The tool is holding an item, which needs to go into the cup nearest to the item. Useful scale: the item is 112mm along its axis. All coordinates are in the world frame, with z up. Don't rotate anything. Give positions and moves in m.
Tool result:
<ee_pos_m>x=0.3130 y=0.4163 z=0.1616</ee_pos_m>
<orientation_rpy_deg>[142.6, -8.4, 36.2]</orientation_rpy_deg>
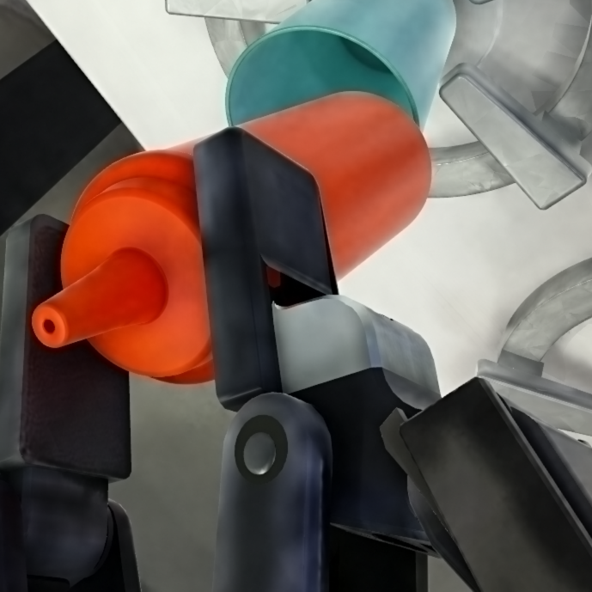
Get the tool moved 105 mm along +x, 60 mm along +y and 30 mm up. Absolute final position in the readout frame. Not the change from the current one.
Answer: x=0.4180 y=0.4763 z=0.1916
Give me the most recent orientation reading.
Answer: [142.6, -8.4, 36.2]
